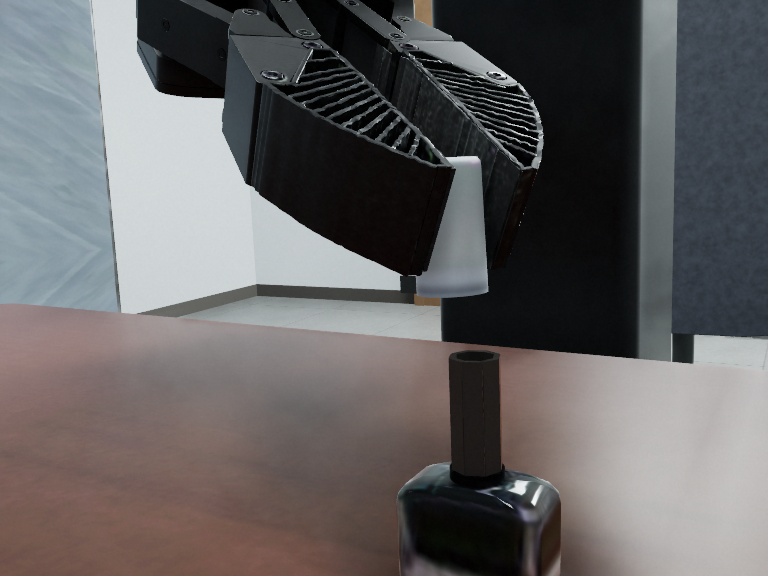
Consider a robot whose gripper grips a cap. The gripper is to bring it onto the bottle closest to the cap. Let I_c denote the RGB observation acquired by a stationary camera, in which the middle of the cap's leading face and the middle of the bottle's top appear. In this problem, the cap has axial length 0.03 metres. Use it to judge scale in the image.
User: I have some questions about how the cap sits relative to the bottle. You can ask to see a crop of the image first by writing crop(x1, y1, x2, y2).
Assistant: crop(340, 140, 600, 400)
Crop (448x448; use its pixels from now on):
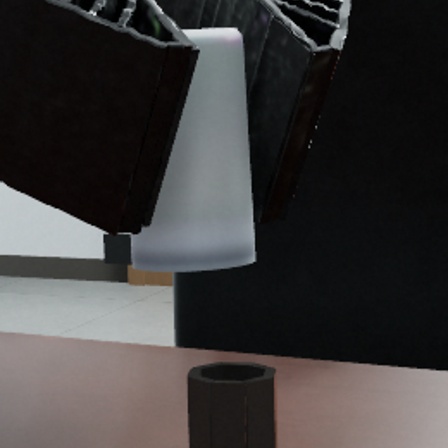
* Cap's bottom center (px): (193, 263)
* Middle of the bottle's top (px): (231, 372)
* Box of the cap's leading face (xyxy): [132, 255, 255, 271]
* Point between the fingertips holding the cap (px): (233, 143)
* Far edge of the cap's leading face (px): (194, 255)
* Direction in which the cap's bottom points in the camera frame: [0.07, 0.99, 0.11]
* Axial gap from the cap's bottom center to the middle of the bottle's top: 15.0 mm
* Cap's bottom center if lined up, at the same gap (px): (228, 261)
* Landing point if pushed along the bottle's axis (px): (196, 373)
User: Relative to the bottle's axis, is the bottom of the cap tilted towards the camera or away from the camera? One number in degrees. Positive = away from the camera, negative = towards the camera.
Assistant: -2.2
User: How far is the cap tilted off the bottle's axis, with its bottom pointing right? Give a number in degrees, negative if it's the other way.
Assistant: 1.7
